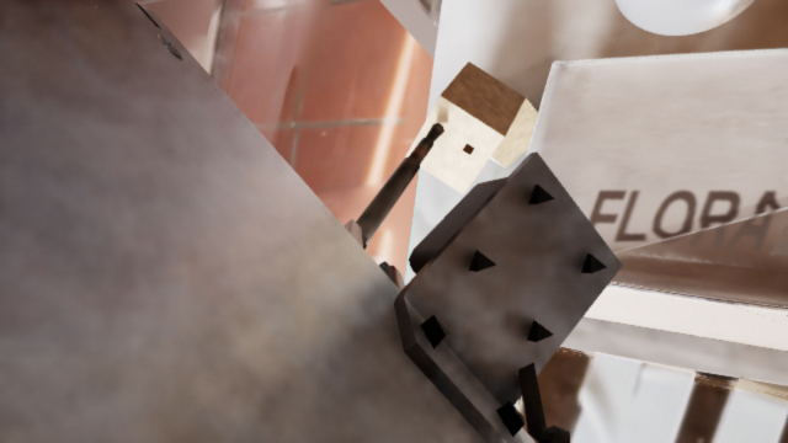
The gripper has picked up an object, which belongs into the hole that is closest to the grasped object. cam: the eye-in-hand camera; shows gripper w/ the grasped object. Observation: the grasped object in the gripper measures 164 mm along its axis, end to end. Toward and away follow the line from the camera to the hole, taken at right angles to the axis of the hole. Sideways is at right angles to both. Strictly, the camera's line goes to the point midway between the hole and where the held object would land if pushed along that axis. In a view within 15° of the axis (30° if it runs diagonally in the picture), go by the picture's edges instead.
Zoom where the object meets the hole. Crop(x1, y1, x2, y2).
crop(390, 40, 520, 170)
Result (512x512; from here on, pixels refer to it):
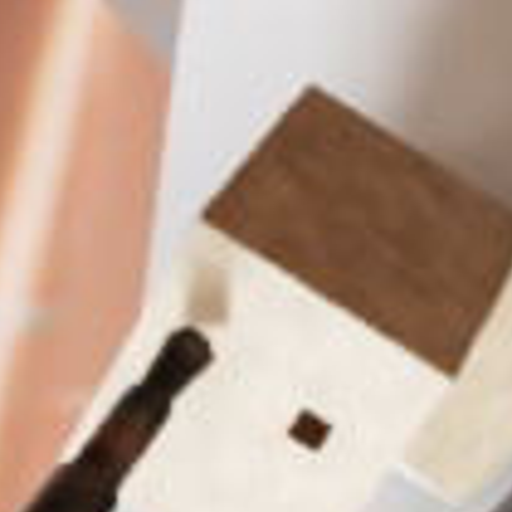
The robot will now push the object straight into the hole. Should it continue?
No. Tilt the object's tail end 5 deg to the far side, pivoting on its leading end. Shift the object 3.9 mm to the far side. Then slide it straight in.
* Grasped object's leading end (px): [187, 349]
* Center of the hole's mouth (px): [187, 352]
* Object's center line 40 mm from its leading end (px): [100, 468]
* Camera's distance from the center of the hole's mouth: 31.6 cm
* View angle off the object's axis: 26 deg
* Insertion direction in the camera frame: [0.38, -0.54, 0.75]
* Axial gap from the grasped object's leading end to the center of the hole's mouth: 5.8 mm
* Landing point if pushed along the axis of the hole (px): [201, 331]
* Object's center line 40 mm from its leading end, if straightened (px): [82, 487]
